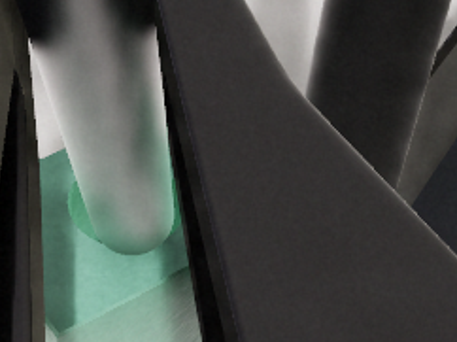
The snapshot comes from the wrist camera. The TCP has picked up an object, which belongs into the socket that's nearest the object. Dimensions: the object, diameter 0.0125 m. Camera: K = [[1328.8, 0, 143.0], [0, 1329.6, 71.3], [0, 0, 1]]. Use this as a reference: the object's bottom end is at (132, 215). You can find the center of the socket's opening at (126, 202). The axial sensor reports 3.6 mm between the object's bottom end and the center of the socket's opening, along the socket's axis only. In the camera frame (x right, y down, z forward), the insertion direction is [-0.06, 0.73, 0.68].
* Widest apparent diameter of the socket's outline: 117 px
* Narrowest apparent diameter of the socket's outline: 88 px
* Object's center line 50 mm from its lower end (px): (110, 110)
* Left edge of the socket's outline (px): (67, 197)
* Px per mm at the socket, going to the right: 6.4
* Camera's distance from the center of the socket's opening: 20.9 cm
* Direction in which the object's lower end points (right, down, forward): [0.04, 0.35, 0.94]
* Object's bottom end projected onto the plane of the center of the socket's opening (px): (131, 231)
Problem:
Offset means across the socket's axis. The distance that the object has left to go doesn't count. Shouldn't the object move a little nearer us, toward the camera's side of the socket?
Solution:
No
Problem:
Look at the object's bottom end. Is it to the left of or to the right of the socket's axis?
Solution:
Right
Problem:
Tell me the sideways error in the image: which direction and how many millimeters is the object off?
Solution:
Right, 1.1 mm
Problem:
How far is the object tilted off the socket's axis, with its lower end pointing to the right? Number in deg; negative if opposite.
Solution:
4
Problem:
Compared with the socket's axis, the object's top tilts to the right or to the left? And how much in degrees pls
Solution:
Left, 4°
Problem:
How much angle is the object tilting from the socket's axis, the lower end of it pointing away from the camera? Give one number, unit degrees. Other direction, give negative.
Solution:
27
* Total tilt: 27°
